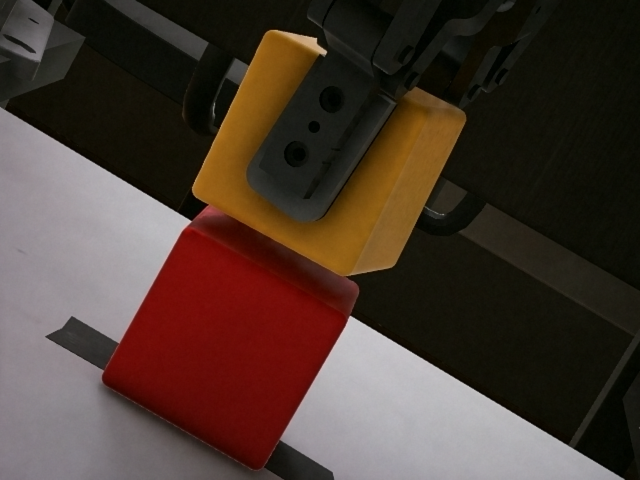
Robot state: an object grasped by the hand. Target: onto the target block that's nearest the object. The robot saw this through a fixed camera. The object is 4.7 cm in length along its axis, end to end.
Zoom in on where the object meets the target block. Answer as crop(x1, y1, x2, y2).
crop(140, 90, 470, 420)
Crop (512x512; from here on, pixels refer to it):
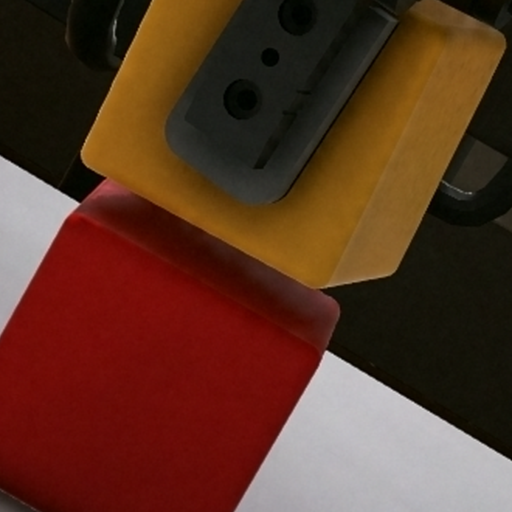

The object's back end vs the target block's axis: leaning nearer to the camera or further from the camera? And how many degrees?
1° further

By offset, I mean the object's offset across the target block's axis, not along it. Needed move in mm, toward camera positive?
3.9 mm

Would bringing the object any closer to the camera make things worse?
No

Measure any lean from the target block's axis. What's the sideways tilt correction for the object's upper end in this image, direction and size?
Right, 4°

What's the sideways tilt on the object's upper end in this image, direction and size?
Left, 4°

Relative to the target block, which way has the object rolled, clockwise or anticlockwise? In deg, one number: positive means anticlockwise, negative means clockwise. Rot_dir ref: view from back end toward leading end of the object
-13

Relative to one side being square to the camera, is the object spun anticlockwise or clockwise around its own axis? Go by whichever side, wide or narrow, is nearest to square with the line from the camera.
clockwise

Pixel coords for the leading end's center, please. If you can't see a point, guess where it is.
(237, 223)

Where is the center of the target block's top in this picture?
(213, 258)

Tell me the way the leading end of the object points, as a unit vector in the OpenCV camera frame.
[-0.43, 0.89, 0.16]

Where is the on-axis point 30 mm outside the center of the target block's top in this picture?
(301, 105)

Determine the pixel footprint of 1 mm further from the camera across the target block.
1.2

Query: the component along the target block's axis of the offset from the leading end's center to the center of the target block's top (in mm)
6.5

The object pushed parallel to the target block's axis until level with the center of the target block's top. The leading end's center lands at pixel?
(219, 255)
